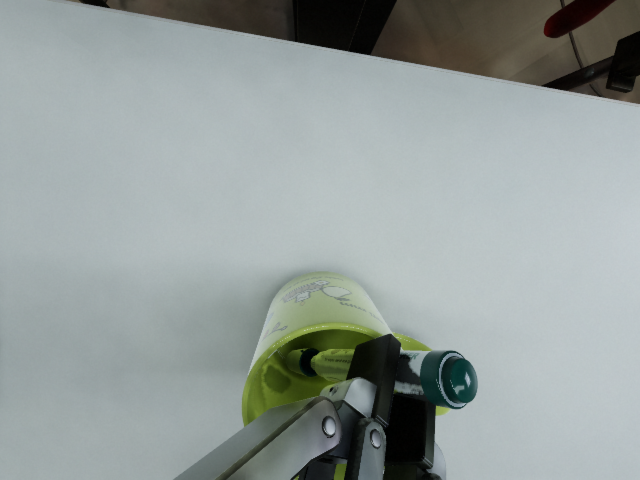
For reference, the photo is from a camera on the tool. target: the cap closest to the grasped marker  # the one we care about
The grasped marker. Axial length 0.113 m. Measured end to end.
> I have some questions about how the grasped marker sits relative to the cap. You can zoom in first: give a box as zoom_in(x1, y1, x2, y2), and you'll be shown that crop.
zoom_in(250, 320, 350, 420)
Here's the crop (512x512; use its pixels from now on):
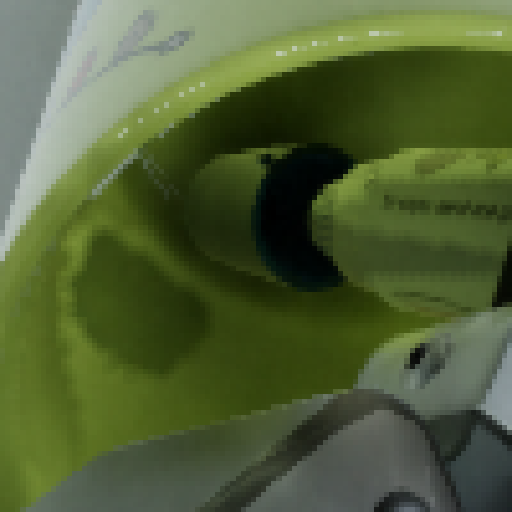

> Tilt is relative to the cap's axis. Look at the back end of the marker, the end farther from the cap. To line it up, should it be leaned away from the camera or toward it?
Toward it

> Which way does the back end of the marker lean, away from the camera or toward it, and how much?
Away from the camera, 5 degrees.

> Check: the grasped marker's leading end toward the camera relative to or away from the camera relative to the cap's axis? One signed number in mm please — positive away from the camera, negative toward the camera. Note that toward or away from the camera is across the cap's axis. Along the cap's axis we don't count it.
-3

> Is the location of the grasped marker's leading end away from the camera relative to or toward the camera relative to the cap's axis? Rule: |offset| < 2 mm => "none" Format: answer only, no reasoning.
toward

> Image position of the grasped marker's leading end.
(313, 216)

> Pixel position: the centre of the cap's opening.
(316, 216)

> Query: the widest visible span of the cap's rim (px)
127 px

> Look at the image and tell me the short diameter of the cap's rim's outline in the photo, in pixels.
107 px

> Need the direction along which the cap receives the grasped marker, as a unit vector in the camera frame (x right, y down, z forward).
[-0.43, 0.29, 0.86]

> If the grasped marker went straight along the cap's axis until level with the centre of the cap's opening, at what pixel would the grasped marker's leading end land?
(295, 214)

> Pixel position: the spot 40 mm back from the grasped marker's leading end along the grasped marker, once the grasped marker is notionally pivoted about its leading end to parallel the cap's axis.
(469, 233)
